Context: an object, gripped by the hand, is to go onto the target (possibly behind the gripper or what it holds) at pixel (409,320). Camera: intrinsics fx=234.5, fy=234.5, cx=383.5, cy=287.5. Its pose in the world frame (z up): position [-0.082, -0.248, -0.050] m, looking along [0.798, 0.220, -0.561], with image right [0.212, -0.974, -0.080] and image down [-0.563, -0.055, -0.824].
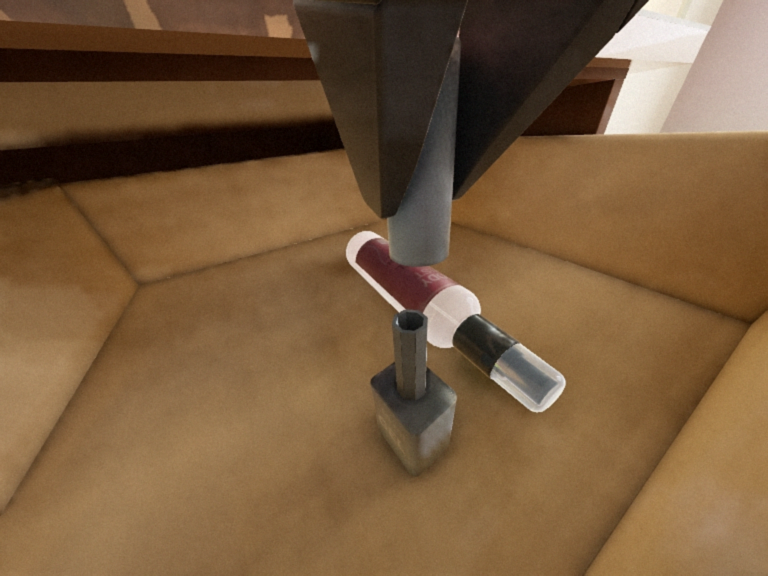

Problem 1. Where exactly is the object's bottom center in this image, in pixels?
(418, 252)

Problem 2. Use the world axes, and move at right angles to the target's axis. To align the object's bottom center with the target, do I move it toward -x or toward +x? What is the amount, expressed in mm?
1.9 mm -x

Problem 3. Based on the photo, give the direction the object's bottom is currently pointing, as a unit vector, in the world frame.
[-0.01, -0.01, -1.00]

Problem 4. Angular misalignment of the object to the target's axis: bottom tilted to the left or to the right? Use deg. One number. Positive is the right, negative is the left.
1

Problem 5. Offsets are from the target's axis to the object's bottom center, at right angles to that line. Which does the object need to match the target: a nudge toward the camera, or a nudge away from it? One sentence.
It needs a nudge toward the camera.

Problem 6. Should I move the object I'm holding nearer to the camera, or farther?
I should move it nearer.

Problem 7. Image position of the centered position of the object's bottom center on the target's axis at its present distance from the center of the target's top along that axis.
(408, 255)

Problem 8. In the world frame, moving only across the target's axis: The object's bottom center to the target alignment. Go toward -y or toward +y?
+y

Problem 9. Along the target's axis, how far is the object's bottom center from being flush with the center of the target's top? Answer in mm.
25.4 mm

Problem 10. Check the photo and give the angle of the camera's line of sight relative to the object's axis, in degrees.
65

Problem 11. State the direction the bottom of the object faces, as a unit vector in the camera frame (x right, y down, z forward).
[0.09, 0.83, 0.55]

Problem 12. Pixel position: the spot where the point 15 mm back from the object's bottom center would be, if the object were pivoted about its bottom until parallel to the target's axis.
(418, 199)

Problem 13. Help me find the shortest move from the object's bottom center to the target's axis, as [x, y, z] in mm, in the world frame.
[-1.9, 2.8, 0.0]

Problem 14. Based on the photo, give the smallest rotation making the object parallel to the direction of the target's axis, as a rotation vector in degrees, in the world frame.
[1, -1, 0]

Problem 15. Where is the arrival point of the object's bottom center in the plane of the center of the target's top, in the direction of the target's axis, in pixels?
(418, 318)

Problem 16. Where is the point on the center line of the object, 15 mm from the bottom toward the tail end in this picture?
(418, 199)
